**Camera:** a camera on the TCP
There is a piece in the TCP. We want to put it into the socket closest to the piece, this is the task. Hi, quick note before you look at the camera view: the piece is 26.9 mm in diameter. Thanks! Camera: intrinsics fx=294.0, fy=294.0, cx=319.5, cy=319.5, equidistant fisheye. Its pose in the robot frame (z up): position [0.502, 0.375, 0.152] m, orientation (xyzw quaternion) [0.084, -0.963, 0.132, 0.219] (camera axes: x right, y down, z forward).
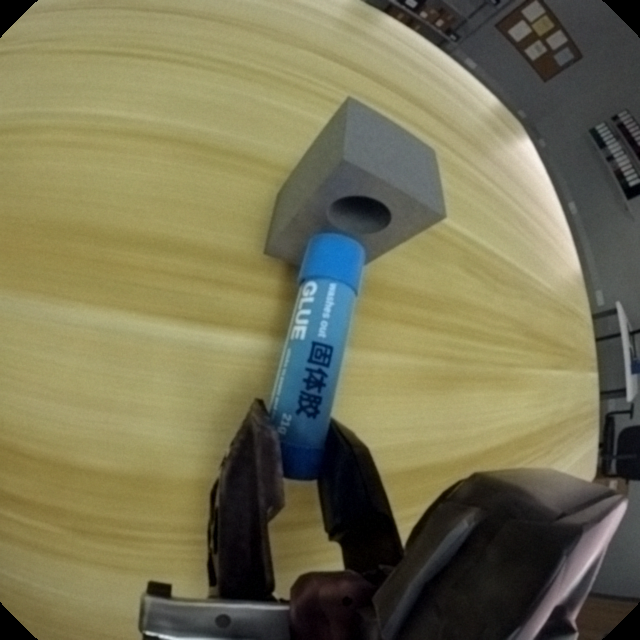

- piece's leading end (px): [337, 249]
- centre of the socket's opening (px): [359, 216]
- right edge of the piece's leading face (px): [365, 255]
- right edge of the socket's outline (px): [391, 219]
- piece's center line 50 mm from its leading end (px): [312, 355]
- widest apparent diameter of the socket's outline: 64 px
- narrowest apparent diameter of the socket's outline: 39 px
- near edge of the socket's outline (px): [361, 195]
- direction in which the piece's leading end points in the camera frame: [0.22, -0.93, 0.29]
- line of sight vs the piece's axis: 59°
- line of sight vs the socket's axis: 52°
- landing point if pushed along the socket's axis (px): [338, 231]
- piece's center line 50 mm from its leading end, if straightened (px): [326, 358]

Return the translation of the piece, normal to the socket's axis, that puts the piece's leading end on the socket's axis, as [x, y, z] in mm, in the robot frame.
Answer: [-1.7, 0.0, 15.3]

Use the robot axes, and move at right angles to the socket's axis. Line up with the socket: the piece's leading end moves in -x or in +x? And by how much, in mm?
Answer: -x, 1.7 mm

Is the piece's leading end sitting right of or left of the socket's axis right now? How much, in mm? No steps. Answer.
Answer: left, 8.9 mm

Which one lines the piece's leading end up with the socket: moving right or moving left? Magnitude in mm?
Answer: right, 8.9 mm

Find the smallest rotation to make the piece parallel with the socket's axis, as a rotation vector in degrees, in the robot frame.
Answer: [3, 0, 6]

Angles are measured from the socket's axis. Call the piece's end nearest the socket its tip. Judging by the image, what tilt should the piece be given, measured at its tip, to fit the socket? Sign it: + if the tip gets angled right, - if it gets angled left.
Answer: -7°

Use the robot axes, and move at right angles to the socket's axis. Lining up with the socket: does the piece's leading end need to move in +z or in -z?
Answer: +z

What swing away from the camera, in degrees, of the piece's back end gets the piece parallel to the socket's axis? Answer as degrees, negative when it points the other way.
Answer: 1

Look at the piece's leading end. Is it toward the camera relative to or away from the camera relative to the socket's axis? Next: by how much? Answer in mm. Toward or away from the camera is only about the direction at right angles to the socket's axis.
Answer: away, 12.6 mm

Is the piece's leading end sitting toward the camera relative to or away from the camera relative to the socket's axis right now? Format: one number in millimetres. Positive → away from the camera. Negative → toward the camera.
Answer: 12.6
